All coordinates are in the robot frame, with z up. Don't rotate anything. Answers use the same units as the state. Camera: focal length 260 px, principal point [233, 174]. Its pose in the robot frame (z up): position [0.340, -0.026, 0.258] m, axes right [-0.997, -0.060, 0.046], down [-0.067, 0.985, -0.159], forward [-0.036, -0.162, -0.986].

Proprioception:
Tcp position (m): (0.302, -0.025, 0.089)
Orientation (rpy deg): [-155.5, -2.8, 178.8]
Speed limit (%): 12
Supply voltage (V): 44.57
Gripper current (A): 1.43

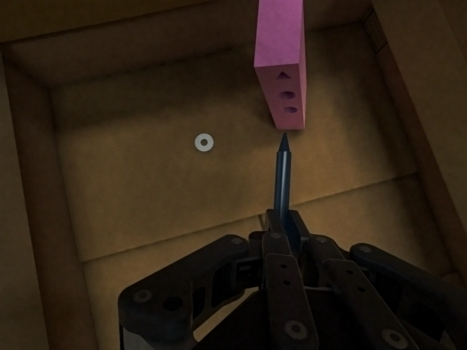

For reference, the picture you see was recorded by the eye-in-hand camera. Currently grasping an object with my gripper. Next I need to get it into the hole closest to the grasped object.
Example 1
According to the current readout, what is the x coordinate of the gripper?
0.302 m
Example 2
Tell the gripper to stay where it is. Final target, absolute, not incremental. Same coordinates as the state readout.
(0.302, -0.025, 0.089)
